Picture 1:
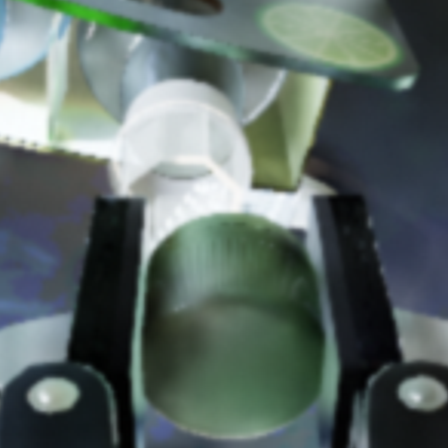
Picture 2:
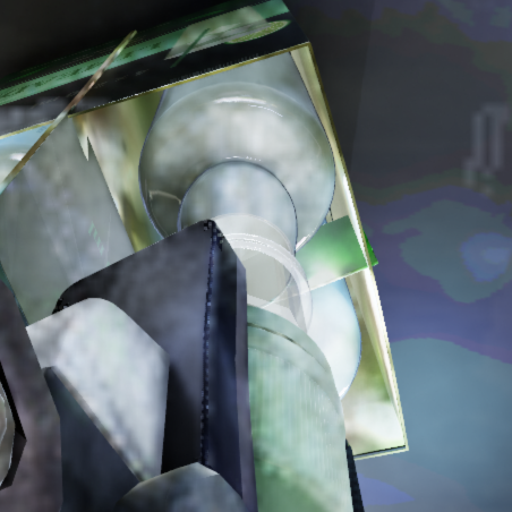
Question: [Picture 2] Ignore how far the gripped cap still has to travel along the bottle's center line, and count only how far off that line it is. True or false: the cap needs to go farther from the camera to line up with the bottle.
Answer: True
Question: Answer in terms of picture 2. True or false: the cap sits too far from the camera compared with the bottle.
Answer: False
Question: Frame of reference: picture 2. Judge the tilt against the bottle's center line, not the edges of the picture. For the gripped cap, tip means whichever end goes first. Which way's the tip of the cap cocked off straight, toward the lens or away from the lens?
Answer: Toward
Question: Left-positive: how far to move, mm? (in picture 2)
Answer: -2 mm
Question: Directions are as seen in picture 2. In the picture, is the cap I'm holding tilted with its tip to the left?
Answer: No
